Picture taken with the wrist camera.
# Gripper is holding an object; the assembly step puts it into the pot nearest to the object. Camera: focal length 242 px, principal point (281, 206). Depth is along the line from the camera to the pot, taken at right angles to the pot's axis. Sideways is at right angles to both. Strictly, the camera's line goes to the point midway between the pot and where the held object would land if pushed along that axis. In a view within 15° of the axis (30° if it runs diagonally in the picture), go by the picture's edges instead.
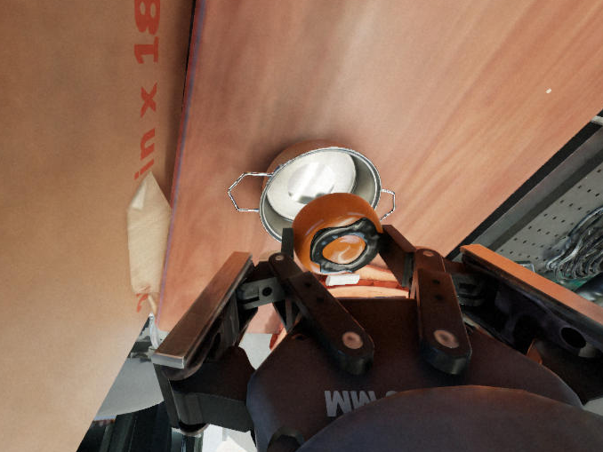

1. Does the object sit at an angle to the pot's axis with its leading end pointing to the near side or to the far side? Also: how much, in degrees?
far side, 1°
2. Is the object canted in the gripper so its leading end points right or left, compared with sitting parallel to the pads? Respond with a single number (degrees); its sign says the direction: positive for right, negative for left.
-9
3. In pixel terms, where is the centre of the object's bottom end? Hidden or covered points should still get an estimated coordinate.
(330, 224)
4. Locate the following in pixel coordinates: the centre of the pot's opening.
(321, 205)
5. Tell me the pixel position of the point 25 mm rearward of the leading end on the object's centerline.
(342, 249)
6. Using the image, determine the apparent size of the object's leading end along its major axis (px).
81 px
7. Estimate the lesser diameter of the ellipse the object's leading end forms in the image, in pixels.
56 px
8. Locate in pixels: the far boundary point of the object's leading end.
(341, 247)
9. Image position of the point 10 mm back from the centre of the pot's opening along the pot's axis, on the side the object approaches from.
(324, 213)
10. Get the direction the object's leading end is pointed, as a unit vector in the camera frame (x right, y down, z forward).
[-0.15, -0.60, 0.79]
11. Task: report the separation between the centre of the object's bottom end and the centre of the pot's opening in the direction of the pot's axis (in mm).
22.6 mm
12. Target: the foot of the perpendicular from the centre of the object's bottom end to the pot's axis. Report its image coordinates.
(329, 224)
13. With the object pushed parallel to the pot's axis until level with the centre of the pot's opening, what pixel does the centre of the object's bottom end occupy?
(321, 205)
